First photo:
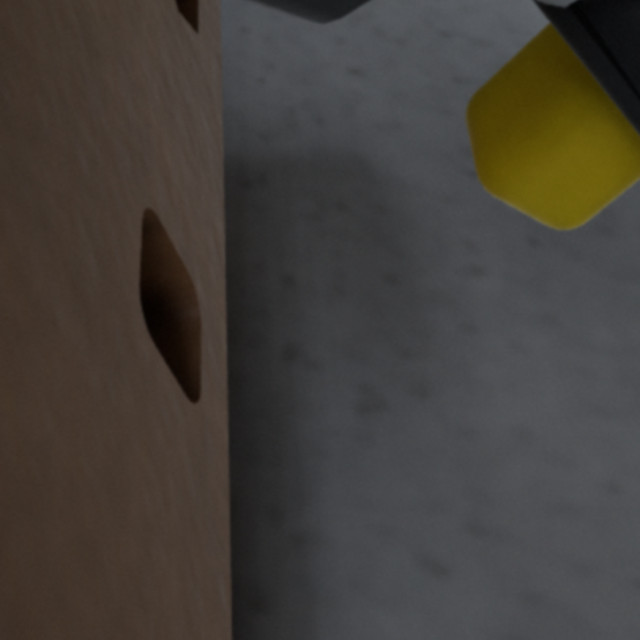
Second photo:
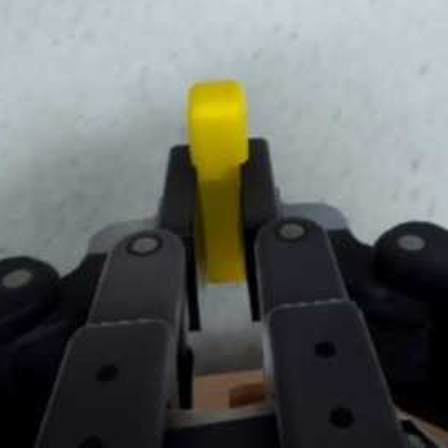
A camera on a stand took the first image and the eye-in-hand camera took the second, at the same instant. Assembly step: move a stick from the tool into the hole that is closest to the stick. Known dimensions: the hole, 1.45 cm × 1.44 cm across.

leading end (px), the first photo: [507, 176]
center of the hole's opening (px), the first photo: [172, 305]
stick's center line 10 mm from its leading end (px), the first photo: [590, 104]
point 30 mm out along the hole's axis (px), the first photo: [511, 221]
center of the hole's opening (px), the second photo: [258, 396]
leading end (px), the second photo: [228, 267]
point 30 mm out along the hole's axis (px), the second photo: [249, 267]
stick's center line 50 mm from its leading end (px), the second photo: [216, 103]
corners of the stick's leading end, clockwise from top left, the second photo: [205, 251], [250, 246], [253, 284], [205, 289]
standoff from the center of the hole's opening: 31 mm
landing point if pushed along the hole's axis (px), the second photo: [237, 399]
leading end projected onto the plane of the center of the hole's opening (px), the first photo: [172, 260]

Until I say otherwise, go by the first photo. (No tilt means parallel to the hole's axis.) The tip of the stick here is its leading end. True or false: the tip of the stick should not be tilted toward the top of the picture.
False

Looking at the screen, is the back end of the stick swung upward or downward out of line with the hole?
upward

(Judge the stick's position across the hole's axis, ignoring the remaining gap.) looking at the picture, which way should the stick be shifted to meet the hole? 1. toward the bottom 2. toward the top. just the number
1

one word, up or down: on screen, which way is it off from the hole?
up

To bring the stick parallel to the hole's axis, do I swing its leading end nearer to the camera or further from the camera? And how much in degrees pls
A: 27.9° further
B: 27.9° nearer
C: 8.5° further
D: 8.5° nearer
B

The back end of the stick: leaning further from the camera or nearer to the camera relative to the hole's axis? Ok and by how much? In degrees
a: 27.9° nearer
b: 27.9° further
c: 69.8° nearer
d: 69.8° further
a

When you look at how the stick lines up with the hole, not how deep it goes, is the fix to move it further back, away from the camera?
No

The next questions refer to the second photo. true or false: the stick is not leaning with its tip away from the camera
false

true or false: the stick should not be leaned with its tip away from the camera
true
